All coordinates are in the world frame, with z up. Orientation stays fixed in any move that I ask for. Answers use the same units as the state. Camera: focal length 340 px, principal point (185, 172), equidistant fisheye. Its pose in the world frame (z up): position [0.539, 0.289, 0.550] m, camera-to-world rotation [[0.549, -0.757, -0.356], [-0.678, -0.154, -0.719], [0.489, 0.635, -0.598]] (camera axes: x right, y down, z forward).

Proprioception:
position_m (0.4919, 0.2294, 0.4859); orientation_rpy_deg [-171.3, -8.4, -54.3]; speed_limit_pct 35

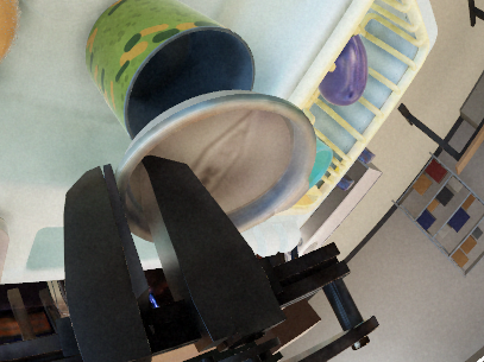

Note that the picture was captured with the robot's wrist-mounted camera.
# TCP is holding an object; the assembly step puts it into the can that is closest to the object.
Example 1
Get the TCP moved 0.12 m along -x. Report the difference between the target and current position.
(-0.1200, 0.0000, 0.0000)

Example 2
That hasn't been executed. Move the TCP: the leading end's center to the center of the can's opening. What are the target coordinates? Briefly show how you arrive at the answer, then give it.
Now at (0.4919, 0.2294, 0.4859)
Move by (0.0082, -0.0151, -0.0396)
x: 0.4919 + 0.0082 = 0.5001
y: 0.2294 - 0.0151 = 0.2143
z: 0.4859 - 0.0396 = 0.4463
Answer: (0.5001, 0.2143, 0.4463)
